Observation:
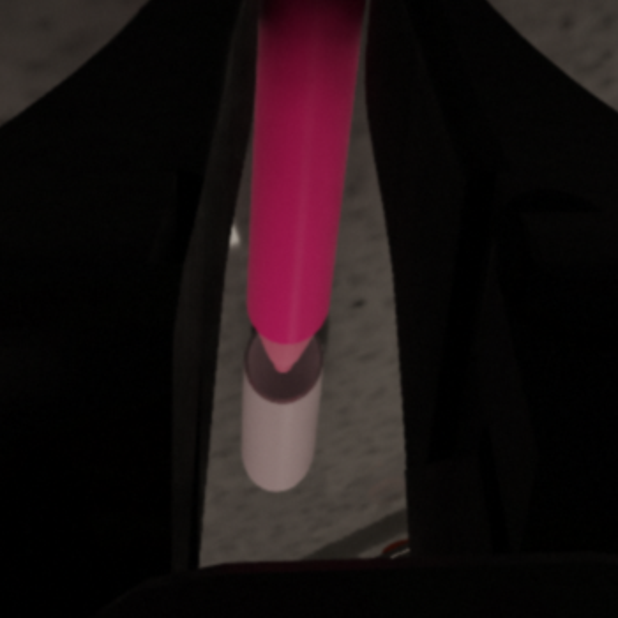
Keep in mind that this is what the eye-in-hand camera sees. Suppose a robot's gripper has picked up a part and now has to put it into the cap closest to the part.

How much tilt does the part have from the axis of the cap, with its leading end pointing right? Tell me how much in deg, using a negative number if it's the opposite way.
0
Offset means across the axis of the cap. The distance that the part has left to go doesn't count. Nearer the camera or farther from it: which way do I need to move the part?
Farther from it.
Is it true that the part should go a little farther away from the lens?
Yes
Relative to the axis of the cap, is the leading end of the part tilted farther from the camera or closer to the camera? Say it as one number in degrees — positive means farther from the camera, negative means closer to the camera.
0
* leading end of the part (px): [283, 365]
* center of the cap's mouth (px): [284, 357]
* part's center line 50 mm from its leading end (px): [295, 206]
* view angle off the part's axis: 26 deg
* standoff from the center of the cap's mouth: 1 mm
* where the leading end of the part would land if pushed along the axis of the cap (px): [282, 368]
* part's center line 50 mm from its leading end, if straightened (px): [293, 205]
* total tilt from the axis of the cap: 0 deg
